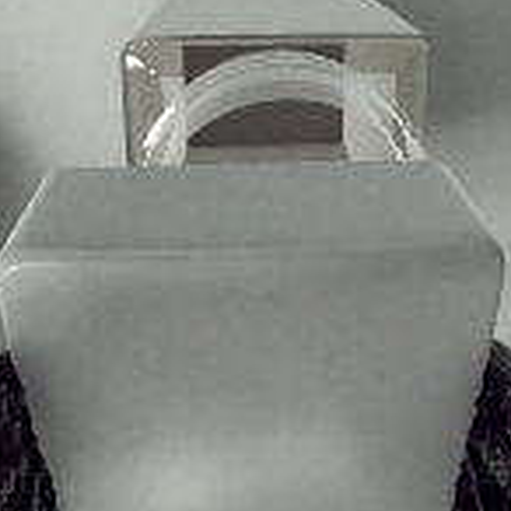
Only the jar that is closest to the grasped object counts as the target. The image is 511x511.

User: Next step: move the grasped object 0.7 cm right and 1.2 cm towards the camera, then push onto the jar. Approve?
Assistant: Yes. It's already straight, so go ahead.
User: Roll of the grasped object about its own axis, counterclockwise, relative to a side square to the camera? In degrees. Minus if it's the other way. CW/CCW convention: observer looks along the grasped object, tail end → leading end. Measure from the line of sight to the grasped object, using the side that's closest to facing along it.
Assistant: 0
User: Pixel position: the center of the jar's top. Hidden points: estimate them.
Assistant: (287, 233)
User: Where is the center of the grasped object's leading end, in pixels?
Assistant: (250, 335)
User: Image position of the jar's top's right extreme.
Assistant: (440, 219)
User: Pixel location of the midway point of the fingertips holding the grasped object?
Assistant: (253, 364)
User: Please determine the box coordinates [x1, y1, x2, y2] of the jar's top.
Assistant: [130, 80, 438, 357]
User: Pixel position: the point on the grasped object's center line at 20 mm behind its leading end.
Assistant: (254, 424)
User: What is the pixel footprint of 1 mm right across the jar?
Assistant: 6.0
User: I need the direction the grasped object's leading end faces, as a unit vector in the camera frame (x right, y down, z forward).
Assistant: [-0.05, -0.37, 0.93]
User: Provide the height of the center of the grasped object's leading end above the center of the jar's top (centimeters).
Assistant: 1.2 cm
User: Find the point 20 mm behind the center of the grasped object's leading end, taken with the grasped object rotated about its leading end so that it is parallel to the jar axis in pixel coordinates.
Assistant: (253, 421)
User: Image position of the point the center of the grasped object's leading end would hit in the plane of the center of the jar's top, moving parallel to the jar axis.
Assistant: (249, 295)
